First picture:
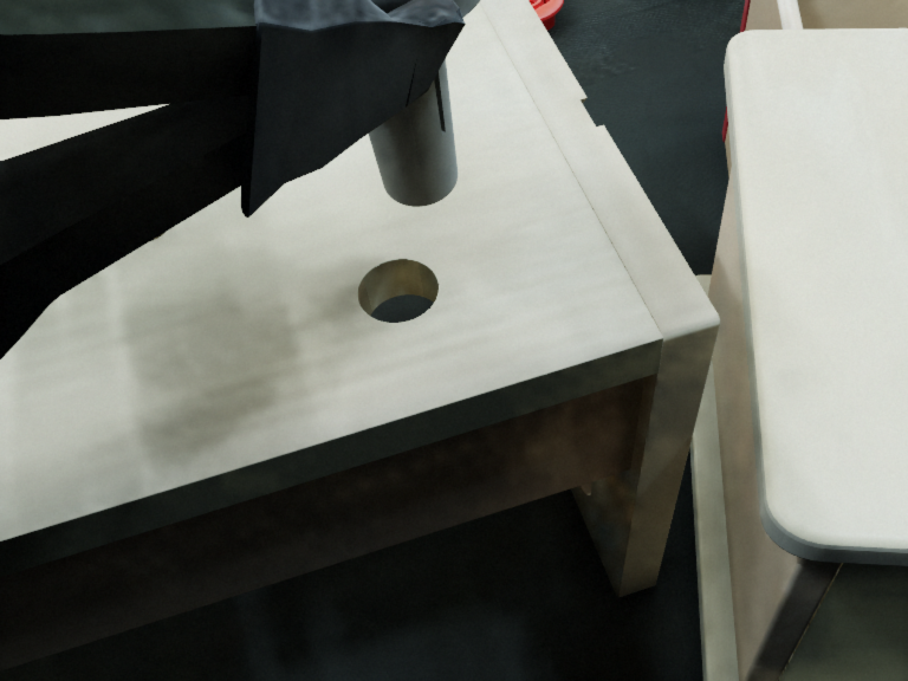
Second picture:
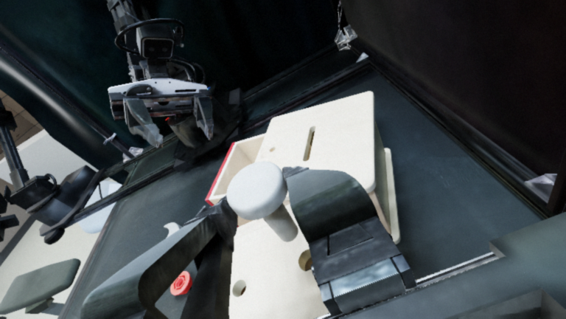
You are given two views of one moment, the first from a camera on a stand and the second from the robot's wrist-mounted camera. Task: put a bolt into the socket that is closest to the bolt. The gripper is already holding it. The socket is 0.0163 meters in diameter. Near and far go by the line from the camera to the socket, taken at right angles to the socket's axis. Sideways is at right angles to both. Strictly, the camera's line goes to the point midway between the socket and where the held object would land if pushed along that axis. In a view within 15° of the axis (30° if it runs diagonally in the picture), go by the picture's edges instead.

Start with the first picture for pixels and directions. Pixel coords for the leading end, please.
(420, 177)
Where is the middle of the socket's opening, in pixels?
(398, 290)
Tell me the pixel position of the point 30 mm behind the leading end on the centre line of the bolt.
(395, 52)
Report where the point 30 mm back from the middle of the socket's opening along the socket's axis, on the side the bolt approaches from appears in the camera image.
(375, 183)
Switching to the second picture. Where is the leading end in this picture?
(288, 232)
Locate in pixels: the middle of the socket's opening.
(308, 259)
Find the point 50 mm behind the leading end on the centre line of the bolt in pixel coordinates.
(257, 189)
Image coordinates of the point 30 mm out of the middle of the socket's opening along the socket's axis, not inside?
(290, 240)
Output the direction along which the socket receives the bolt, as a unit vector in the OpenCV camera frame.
[0.45, 0.66, 0.60]
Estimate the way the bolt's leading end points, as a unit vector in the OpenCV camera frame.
[0.37, 0.67, 0.65]
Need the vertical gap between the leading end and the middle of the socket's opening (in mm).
26.9 mm
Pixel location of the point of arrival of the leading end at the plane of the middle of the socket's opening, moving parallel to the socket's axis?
(304, 250)
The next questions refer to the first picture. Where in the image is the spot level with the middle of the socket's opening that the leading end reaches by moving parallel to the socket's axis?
(436, 273)
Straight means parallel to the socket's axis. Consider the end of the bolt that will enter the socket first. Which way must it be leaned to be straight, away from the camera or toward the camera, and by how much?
Toward the camera, 5.2°
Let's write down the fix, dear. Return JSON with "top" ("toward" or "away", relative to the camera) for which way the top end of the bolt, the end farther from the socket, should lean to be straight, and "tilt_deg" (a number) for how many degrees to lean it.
{"top": "away", "tilt_deg": 5.2}
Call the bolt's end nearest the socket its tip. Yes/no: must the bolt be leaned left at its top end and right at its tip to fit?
no
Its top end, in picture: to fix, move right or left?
right
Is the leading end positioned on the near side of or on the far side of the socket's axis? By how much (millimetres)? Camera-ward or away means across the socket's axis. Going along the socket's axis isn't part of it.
far side, 2.6 mm
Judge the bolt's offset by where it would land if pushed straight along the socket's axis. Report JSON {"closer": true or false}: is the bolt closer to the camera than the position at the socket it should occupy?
{"closer": false}
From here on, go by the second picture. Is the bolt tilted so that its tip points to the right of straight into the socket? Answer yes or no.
no
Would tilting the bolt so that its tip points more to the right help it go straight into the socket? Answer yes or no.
yes
